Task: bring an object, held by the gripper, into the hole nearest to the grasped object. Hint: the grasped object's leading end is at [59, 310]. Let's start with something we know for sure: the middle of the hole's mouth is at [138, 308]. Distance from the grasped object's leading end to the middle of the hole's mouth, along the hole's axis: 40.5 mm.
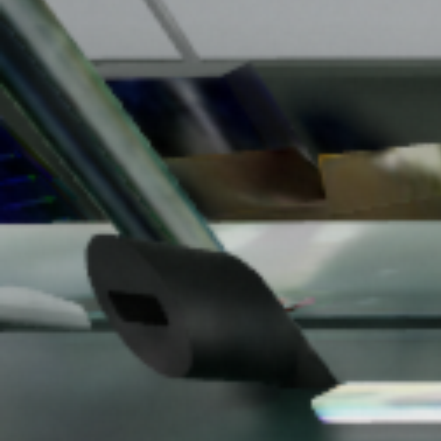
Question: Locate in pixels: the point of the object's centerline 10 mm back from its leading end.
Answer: [30, 306]

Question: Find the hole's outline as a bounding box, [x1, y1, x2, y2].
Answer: [108, 290, 168, 326]

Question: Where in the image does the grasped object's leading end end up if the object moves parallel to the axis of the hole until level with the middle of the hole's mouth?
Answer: [164, 320]

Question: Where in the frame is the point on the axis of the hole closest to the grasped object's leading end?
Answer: [31, 297]

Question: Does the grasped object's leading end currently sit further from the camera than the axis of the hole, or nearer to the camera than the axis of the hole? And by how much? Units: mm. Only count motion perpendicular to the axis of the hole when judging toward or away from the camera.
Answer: Unclear from this view: somewhere between 25 mm nearer and 12 mm nearer. A closer look or another angle would help.

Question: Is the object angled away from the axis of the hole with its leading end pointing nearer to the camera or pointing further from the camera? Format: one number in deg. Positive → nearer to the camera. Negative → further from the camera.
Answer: -1

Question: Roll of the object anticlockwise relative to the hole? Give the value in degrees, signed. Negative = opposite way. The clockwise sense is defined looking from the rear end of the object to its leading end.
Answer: -8

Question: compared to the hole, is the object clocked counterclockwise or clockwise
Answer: clockwise
